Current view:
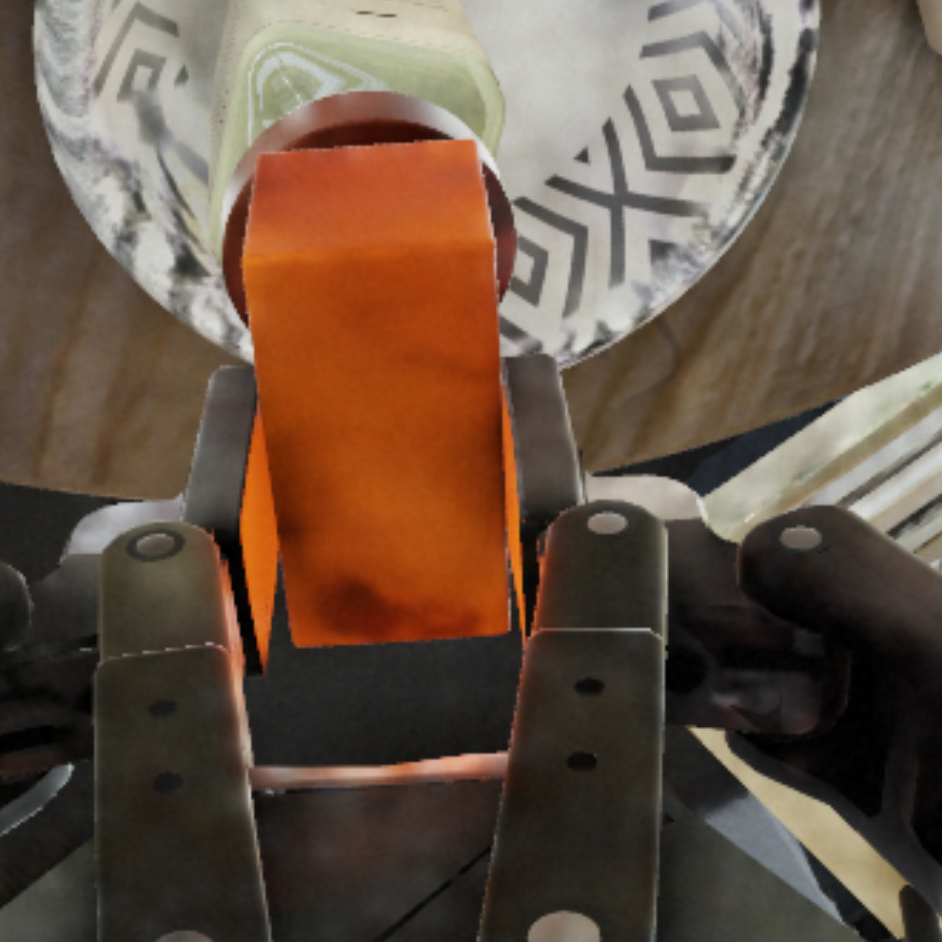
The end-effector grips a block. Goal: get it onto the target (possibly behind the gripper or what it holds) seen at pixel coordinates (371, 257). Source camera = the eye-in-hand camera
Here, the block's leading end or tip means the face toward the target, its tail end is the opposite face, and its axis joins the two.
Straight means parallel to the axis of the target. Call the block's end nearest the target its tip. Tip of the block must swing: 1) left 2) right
1
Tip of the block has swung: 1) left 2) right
2
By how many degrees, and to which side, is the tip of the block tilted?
5.2° to the right
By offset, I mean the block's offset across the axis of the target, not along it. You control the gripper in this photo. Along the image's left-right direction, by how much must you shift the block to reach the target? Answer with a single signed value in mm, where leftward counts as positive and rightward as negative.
-0.9 mm
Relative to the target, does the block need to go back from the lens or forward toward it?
Forward toward the lens, 3.1 mm.
